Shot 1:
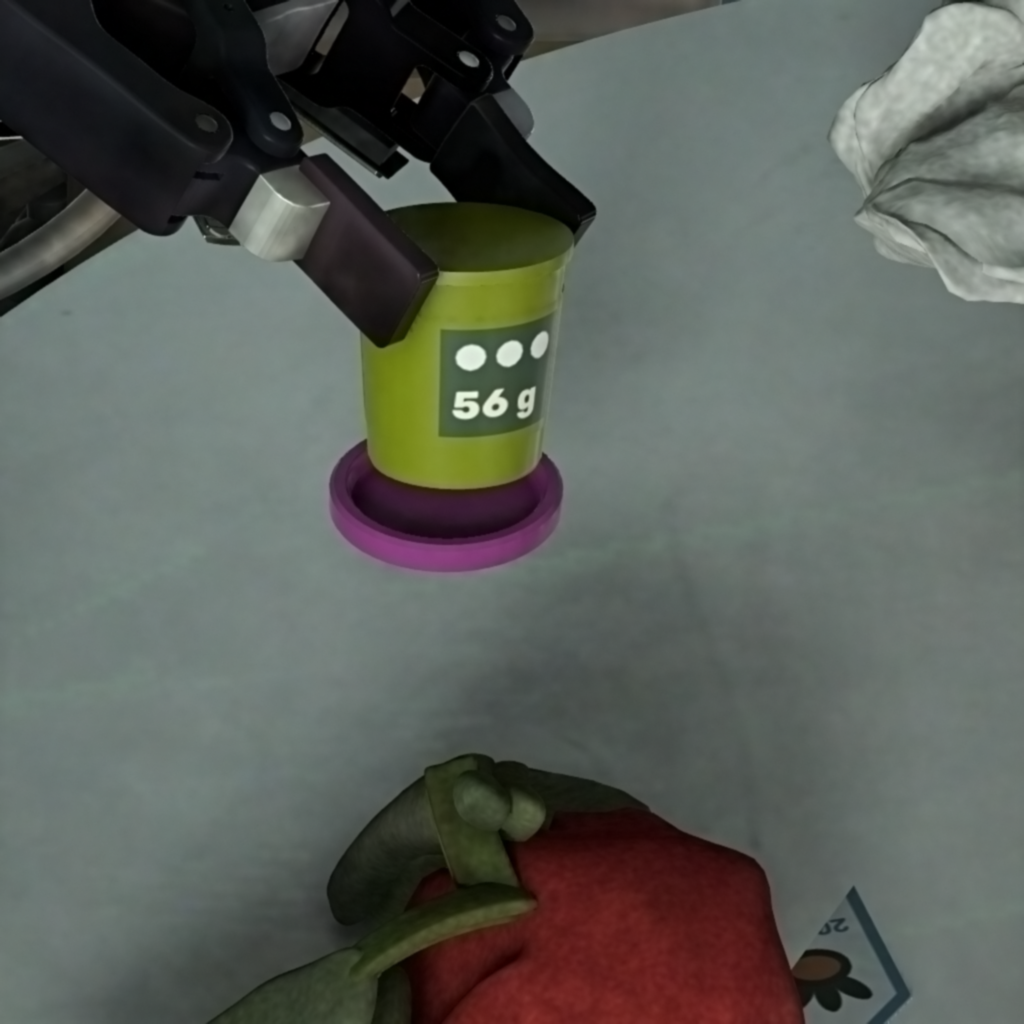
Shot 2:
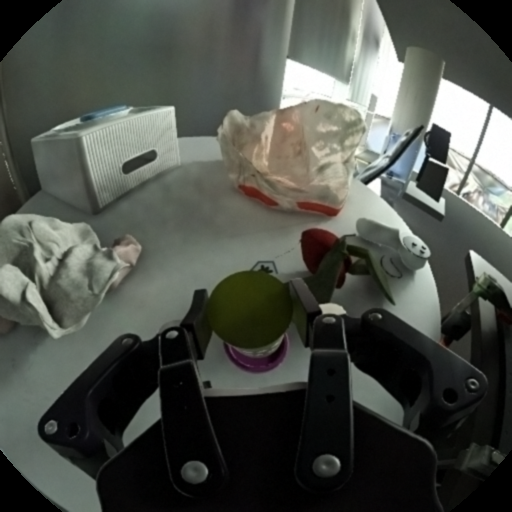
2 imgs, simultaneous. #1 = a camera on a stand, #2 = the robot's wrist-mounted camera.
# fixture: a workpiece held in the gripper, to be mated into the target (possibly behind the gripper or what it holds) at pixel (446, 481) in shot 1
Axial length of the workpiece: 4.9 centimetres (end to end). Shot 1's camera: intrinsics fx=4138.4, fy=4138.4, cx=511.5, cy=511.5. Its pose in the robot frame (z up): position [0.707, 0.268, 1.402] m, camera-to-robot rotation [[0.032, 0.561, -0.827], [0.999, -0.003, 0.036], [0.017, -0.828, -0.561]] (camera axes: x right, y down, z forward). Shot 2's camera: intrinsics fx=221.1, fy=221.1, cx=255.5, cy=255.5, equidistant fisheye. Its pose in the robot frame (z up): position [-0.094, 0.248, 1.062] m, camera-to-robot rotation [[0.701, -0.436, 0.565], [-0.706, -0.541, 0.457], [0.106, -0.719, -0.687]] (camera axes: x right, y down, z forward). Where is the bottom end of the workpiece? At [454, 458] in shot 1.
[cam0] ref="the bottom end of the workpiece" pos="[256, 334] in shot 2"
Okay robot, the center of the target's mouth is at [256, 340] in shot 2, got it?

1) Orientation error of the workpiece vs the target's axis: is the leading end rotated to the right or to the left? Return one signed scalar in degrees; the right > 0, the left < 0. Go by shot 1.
0
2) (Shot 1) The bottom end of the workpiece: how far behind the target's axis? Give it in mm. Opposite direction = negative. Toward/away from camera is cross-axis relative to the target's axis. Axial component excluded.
-1.3
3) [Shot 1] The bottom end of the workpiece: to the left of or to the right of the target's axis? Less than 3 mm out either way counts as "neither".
neither
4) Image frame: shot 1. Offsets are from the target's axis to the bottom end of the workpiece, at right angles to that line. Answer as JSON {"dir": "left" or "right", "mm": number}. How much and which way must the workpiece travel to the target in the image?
{"dir": "left", "mm": 1.8}
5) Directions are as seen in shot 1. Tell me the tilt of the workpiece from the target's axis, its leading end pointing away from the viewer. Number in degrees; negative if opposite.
-12
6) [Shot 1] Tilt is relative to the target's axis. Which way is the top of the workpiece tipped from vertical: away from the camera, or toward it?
away
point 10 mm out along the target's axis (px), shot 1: [446, 442]
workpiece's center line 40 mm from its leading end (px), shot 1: [456, 280]
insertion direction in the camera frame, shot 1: [-0.02, 0.83, 0.56]
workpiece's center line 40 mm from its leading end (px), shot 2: [254, 312]
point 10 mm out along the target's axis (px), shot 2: [257, 334]
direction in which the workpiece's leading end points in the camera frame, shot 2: [0.04, 0.62, 0.79]
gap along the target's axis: 6.9 mm
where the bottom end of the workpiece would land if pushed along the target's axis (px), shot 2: [255, 337]
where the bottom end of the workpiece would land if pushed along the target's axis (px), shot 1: [454, 484]
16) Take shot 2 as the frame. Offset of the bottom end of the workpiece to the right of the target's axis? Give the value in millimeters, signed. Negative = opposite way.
-0.8
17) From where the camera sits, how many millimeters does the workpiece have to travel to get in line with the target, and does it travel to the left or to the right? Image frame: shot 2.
0.8 mm, to the right
